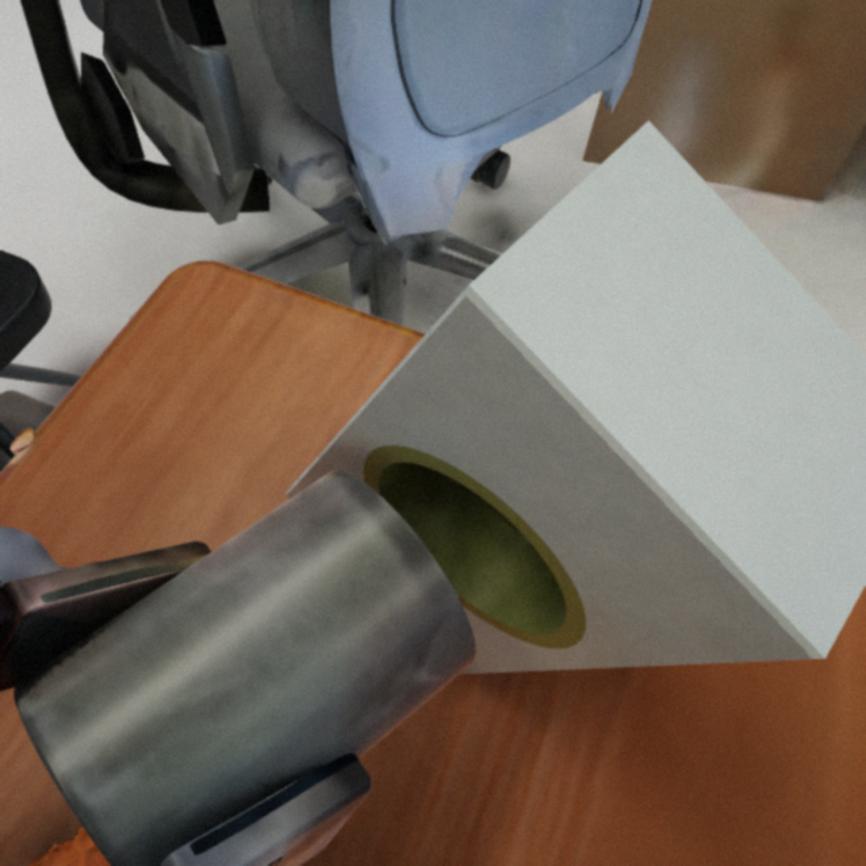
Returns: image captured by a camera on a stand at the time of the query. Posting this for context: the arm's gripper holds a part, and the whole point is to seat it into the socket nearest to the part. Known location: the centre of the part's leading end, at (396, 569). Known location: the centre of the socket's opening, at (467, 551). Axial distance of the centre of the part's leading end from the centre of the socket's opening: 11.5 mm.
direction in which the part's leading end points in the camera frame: [0.76, -0.52, 0.40]
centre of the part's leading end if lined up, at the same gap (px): (429, 594)
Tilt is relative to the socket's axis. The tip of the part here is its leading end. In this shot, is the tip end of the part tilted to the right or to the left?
It's tilted to the right.
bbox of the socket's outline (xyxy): [378, 462, 565, 634]
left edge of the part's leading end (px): (326, 477)
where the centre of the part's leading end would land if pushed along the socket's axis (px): (434, 526)
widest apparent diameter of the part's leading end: 238 px
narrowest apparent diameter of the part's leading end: 67 px
